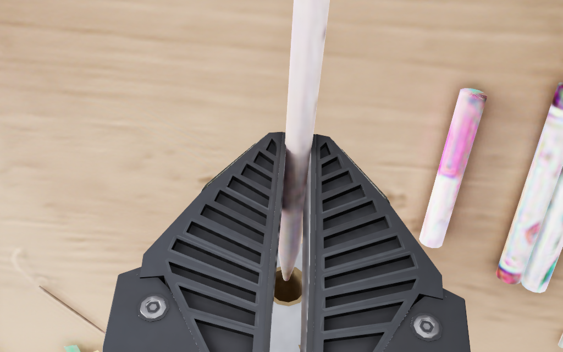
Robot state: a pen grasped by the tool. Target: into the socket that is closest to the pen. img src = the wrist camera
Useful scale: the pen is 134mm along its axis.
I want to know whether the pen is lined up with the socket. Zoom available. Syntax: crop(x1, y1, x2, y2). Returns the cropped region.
crop(230, 220, 340, 330)
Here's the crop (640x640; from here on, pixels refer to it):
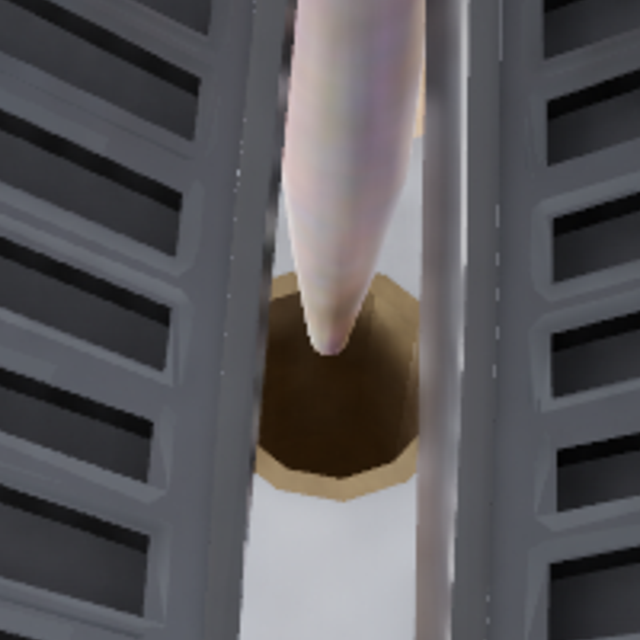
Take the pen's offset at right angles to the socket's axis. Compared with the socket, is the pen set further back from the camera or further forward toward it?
Further back
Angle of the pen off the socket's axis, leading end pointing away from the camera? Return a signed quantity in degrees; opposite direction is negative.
0
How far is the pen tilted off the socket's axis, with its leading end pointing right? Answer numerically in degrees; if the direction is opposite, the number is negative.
1
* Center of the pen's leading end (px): x=328, y=338
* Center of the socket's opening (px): x=331, y=379
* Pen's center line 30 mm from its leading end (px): x=353, y=78
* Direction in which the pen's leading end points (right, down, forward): [-0.03, 0.57, 0.82]
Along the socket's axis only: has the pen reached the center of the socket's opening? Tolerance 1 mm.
Yes
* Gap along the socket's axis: 0.000 m
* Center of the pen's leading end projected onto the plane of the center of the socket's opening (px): x=328, y=340
